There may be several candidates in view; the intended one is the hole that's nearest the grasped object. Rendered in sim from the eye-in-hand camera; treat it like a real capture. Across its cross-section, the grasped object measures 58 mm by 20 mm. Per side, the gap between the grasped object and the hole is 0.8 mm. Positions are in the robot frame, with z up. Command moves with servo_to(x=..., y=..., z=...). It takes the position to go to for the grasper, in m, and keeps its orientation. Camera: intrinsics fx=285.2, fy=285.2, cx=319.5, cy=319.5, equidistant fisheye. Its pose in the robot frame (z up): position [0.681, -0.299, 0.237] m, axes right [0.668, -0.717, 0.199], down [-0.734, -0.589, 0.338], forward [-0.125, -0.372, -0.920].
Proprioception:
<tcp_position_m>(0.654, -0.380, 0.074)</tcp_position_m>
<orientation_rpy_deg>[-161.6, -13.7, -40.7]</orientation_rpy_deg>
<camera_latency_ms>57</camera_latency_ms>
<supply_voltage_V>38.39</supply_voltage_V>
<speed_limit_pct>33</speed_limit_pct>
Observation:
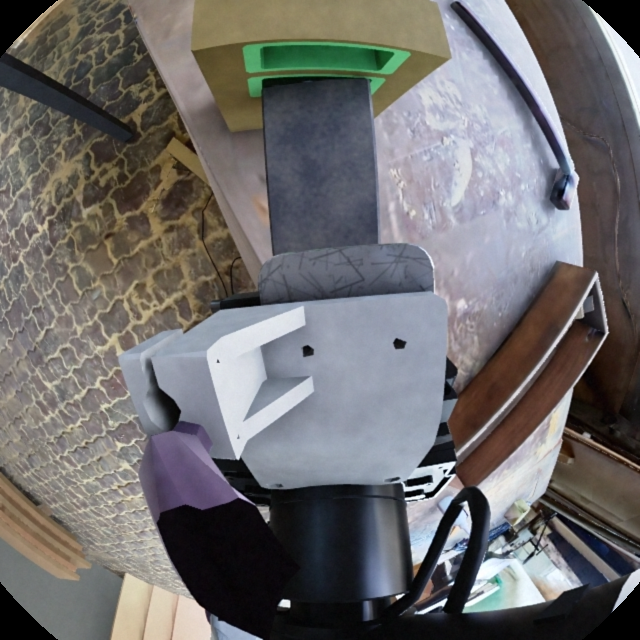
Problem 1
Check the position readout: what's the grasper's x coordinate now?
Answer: 0.654
